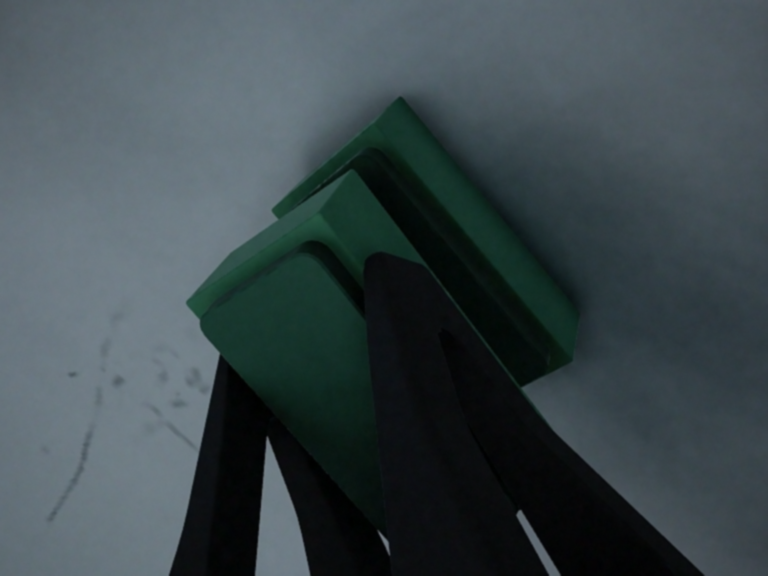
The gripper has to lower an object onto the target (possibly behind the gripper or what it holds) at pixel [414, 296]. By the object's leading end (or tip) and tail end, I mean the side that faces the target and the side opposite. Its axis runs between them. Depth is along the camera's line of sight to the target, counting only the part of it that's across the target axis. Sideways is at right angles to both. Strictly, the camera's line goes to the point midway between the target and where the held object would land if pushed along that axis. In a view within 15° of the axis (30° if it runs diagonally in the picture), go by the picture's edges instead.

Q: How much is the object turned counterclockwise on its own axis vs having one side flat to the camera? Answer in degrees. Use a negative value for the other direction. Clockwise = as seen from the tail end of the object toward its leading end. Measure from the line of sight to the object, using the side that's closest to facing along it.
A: -34
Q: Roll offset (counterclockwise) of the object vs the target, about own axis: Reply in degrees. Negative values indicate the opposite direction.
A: -4
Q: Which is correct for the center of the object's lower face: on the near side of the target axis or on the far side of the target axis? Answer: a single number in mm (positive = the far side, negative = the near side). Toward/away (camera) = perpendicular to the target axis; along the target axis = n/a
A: 3
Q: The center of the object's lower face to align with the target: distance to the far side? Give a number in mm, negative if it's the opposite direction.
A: -3
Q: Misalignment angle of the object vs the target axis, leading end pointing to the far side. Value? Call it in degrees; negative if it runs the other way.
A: 2
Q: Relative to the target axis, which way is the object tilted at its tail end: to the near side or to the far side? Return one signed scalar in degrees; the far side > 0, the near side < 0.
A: -2
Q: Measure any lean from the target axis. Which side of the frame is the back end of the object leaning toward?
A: Right
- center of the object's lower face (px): (392, 342)
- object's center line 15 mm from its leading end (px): (373, 388)
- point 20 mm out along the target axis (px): (385, 350)
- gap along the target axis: 13 mm
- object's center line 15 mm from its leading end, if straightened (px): (368, 388)
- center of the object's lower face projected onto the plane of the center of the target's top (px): (411, 307)
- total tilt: 3 degrees
